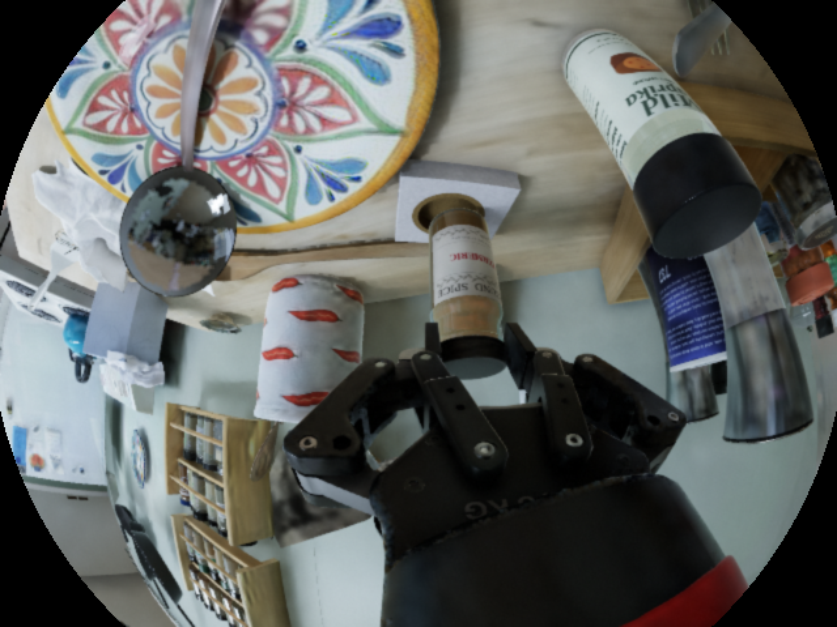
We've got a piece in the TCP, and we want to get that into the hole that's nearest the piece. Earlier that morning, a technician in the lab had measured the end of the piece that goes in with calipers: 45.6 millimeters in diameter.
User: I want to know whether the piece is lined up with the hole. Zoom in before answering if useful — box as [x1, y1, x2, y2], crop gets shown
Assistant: [360, 140, 610, 390]
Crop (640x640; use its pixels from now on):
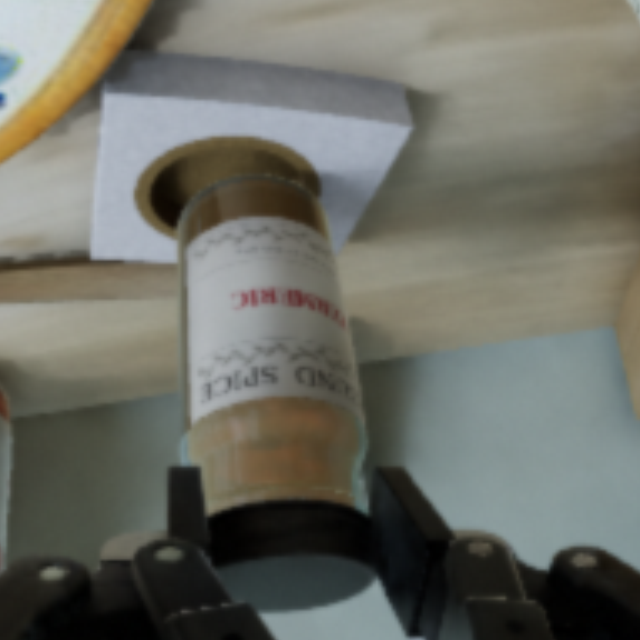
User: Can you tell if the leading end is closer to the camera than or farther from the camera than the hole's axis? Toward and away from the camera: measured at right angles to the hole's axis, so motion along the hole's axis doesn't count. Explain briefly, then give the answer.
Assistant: Leading end at (252, 226), hole at (227, 196)
Gap along the axis ≈ 7.3 mm
Pushed straight in, it lands at (250, 207)
Its miss has a component of 12.2 px farther from the camera
Scale that way ≈ 1.93 px/mm
Offset = 12.2 / 1.93 = 6.3 mm
So: Farther
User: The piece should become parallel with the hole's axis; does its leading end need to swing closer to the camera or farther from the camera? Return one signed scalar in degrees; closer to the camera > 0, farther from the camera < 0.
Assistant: 11
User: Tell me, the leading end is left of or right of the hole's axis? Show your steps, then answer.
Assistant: Leading end at (252, 226), hole at (227, 196)
Gap along the axis ≈ 7.3 mm
Pushed straight in, it lands at (250, 207)
Its miss has a component of 21.6 px right
Scale that way ≈ 3.3 px/mm
Offset = 21.6 / 3.3 = 6.5 mm
So: Right
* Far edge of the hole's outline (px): (232, 239)
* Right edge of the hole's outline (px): (306, 191)
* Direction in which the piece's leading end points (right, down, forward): [0.01, -0.87, 0.49]
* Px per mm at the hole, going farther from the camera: 2.0
